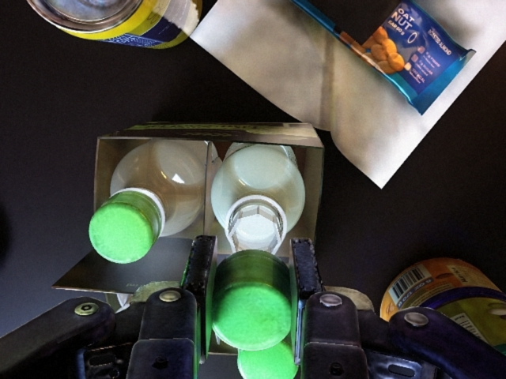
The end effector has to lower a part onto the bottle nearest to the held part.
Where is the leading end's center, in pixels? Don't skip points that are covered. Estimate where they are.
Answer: (252, 284)
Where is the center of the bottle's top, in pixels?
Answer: (254, 239)
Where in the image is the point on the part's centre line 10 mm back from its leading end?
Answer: (252, 302)
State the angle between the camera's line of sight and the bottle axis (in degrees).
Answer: 19°
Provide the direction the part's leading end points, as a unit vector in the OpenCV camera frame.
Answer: [0.02, -0.37, 0.93]
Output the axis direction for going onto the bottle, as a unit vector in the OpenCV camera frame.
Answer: [0.03, -0.23, 0.97]
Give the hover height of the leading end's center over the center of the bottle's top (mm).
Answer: 37 mm
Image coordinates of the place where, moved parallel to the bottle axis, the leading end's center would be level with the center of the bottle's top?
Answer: (255, 245)
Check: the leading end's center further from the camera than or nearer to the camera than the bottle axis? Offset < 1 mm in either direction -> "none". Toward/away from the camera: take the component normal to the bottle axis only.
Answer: Further
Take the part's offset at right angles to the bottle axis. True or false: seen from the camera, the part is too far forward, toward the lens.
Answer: False
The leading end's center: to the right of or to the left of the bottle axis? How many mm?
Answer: 0 mm
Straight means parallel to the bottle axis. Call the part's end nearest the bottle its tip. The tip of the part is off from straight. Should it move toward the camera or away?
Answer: away
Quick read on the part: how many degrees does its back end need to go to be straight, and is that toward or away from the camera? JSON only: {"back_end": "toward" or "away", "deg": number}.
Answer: {"back_end": "toward", "deg": 9}
